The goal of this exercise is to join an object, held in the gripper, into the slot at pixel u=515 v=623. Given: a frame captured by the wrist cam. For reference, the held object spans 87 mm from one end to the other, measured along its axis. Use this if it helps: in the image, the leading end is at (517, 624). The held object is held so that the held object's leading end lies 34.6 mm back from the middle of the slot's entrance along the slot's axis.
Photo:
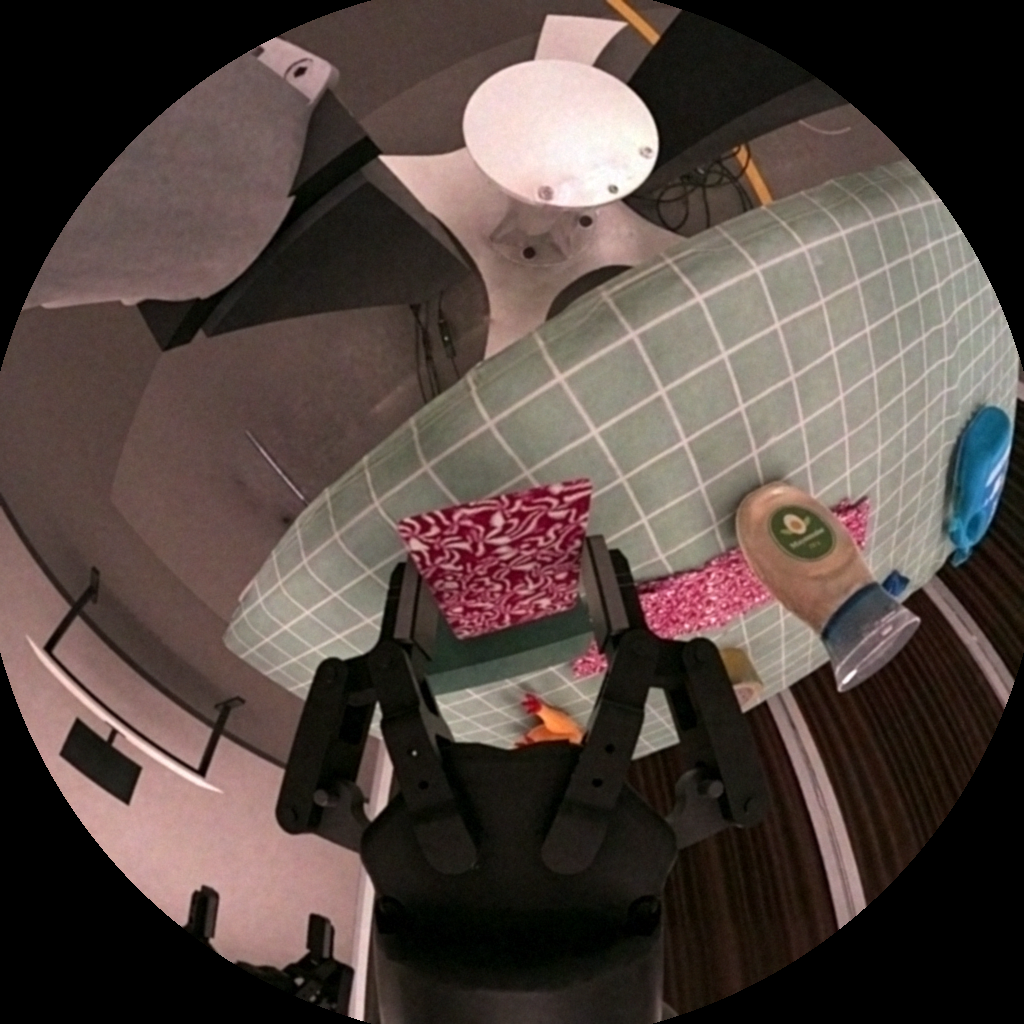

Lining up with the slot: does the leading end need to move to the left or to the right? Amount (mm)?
Left, 0.7 mm

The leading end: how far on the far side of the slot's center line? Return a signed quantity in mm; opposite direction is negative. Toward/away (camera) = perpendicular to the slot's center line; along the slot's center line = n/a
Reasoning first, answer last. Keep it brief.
Leading end at (517, 624), slot at (515, 623)
Gap along the axis ≈ 34.6 mm
Pushed straight in, it lands at (520, 649)
Its miss has a component of 26.7 px nearer to the camera
Scale that way ≈ 1.63 px/mm
Offset = 26.7 / 1.63 = 16.4 mm
Final answer: -16.4

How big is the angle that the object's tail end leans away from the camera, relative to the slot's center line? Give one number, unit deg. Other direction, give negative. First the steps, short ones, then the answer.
If it were straight, the object would be seen about 24° from end-on
It's seen about 23° from end-on
Its tail end leans 24 - 23 = 1° nearer to the camera, so its leading end points further from the camera
Final answer: -1

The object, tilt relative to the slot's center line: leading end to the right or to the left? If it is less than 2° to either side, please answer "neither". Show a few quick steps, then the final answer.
Leading end at (517, 624)
50 mm back along its center line: (506, 568)
If it were straight, that would be at (508, 565)
The difference has a component of 2.5 px to the left
At about 2.87 px/mm, that's 2.5 / 2.87 = 0.9 mm
Its tail end leans asin(0.9 / 50) = 1° that way, so its leading end points to the right
Final answer: neither

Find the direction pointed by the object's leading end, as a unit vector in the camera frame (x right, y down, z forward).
[0.08, 0.64, 0.76]

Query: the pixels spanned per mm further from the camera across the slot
1.6
